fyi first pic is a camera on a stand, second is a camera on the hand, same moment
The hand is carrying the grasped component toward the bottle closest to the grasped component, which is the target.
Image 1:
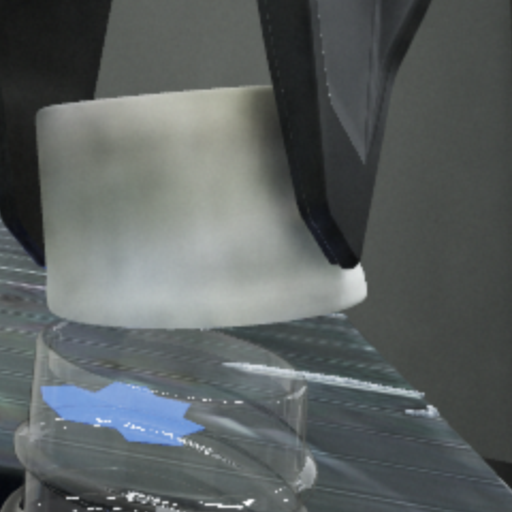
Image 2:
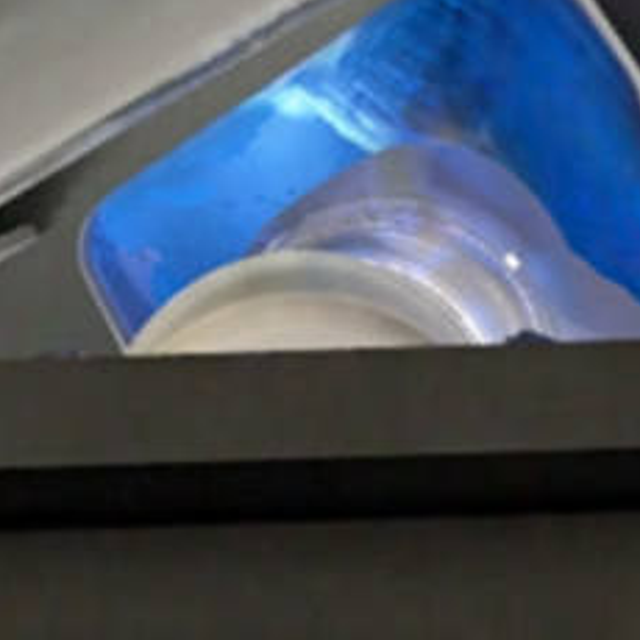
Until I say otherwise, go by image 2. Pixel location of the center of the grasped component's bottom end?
(302, 480)
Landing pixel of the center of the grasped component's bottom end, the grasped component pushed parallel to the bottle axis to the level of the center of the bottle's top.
(315, 460)
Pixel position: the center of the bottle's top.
(345, 429)
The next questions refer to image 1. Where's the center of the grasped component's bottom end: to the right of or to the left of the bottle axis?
right
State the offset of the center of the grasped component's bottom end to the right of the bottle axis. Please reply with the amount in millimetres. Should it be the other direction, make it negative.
4.0
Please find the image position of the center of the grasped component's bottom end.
(202, 298)
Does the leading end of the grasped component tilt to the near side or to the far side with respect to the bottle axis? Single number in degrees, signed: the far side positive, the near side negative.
-3
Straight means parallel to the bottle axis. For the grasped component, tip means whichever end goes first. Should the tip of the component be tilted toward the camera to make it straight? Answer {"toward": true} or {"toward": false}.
{"toward": false}
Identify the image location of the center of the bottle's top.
(168, 351)
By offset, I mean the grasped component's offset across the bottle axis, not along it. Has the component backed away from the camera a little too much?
Yes
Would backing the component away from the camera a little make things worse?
Yes
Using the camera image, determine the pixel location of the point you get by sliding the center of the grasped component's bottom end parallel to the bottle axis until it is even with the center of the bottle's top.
(200, 354)
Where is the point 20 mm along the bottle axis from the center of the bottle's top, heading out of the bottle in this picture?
(175, 187)
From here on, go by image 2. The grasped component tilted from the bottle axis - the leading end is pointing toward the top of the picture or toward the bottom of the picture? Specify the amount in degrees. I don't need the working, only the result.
2° down
